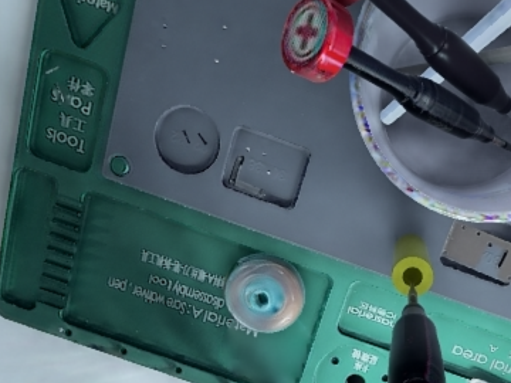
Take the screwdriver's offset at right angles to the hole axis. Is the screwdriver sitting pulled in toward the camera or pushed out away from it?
Pushed out away from the camera, 1.7 mm.
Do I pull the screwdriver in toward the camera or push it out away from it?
Pull it in toward the camera, 1.7 mm.
